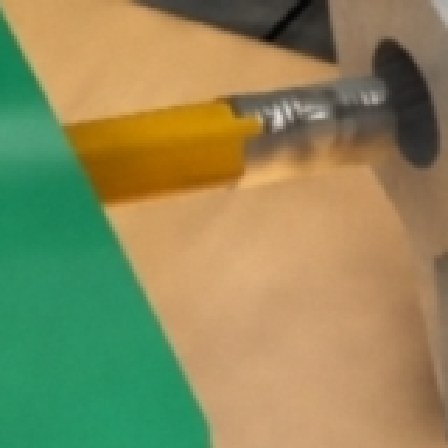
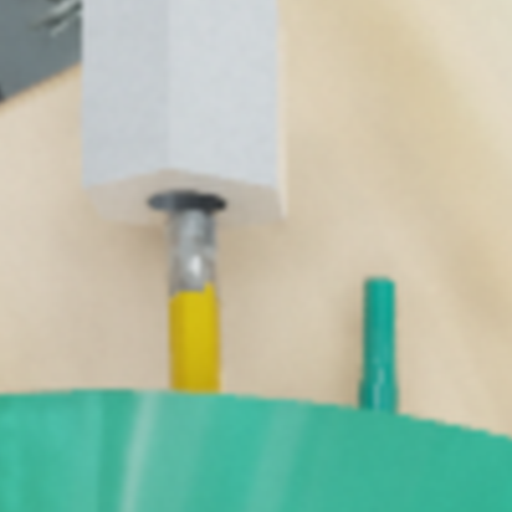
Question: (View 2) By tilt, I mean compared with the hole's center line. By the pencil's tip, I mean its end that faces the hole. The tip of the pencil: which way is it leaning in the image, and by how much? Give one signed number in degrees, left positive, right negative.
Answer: 3°
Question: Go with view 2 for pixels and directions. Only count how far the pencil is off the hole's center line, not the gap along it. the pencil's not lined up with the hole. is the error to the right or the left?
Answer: to the right
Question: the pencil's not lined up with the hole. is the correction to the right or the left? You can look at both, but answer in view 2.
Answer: to the left
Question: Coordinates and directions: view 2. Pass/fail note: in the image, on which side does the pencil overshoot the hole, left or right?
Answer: Right
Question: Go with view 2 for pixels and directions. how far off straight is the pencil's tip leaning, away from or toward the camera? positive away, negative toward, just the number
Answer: +17°
